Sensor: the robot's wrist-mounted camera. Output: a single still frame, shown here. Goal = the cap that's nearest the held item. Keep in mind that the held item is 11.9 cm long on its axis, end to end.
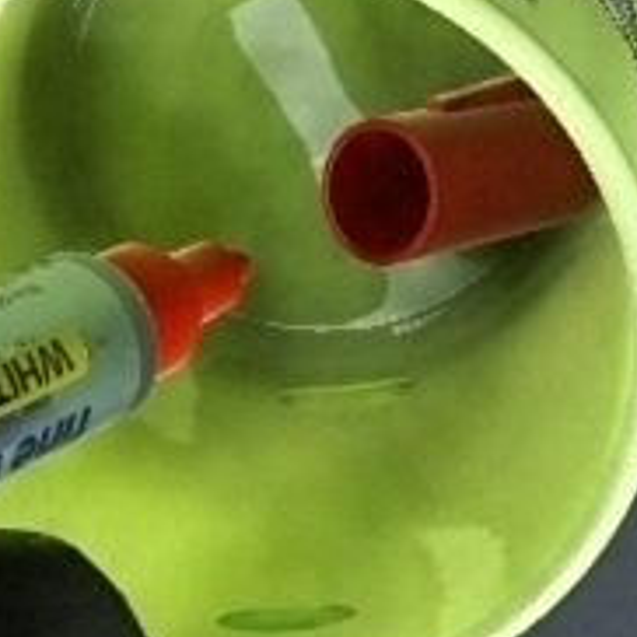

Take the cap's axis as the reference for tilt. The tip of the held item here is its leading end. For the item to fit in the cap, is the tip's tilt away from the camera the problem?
Yes

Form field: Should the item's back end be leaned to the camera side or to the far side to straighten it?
The back end should be leaned 6° to the far side.

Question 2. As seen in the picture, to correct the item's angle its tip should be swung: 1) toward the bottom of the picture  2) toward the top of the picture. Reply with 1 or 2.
1

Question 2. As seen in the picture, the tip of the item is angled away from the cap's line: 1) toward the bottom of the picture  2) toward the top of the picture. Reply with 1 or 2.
2

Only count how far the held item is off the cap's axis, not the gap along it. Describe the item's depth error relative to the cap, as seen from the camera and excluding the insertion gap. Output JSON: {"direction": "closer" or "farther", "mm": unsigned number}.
{"direction": "closer", "mm": 7.3}

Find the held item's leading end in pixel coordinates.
(247, 259)

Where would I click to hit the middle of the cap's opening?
(377, 193)

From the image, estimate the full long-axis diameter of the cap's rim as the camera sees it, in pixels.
126

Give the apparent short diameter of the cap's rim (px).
99

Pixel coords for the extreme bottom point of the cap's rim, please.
(388, 255)

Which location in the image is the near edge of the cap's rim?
(427, 182)

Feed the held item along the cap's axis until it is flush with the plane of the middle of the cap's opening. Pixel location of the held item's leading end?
(432, 218)

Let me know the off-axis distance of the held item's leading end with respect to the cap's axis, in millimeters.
8.5
